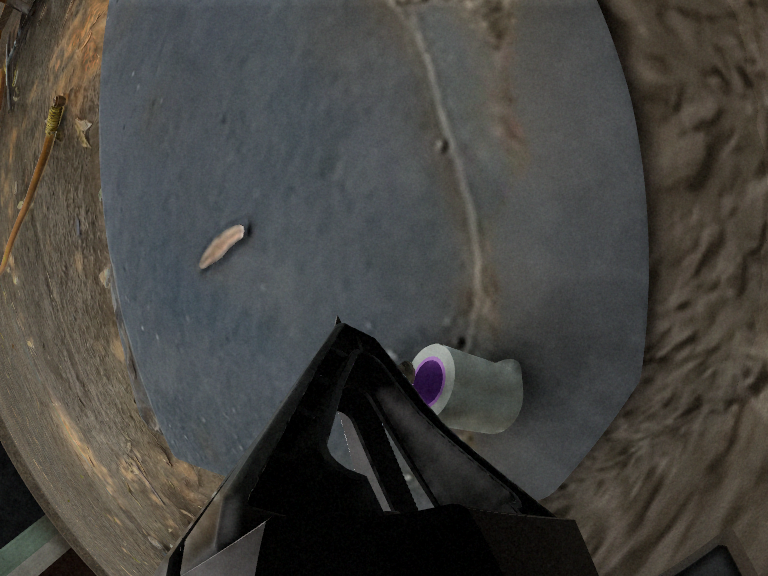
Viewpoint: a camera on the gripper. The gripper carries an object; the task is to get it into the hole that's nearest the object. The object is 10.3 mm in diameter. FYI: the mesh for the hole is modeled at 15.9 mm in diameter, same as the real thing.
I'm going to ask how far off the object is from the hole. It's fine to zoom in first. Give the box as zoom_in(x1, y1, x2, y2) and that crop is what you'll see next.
zoom_in(370, 340, 470, 440)
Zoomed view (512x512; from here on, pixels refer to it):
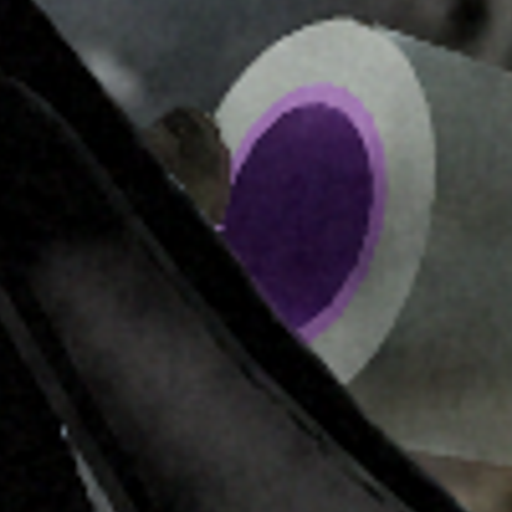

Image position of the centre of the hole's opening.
x=292, y=217

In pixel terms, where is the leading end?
x=195, y=193

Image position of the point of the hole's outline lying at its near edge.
x=365, y=236

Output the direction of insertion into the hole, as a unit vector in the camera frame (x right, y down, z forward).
[0.84, 0.35, 0.42]

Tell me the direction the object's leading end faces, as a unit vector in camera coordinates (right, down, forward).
[0.84, 0.34, 0.43]

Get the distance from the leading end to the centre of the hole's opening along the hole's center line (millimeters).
10.2

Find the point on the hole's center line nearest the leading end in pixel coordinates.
x=167, y=183

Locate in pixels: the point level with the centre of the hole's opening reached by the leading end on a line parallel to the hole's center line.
x=322, y=227

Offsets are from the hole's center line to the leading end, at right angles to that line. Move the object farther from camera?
Yes

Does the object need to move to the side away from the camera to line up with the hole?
Yes

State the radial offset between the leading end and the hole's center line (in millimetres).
3.4
